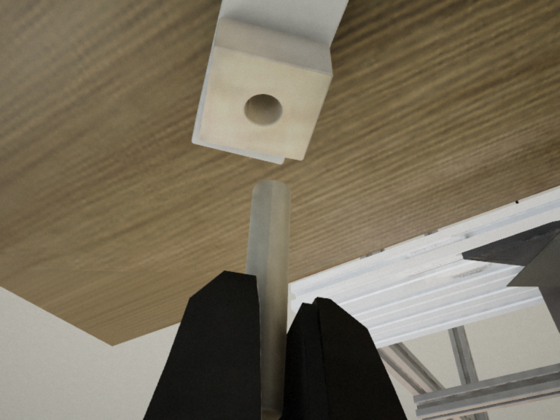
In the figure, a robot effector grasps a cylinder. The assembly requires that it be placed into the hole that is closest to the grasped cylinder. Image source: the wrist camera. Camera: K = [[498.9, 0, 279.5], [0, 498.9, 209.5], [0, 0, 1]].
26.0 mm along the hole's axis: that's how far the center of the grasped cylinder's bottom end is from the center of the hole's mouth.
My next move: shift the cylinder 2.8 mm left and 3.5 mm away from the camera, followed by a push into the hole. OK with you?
Not yet. That move goes the wrong way. Tilt the cylinder's rear end 5 degrees towards the camera, pivoting on its leading end. Shift the cylinder 2.8 mm left and 3.5 mm towards the camera. Then guide it straight in.
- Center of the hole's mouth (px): [263, 110]
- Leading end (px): [271, 192]
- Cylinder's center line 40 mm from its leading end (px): [261, 363]
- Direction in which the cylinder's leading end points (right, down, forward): [0.04, -0.79, 0.61]
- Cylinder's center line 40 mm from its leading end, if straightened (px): [267, 355]
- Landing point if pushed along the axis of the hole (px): [273, 122]
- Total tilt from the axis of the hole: 5 degrees
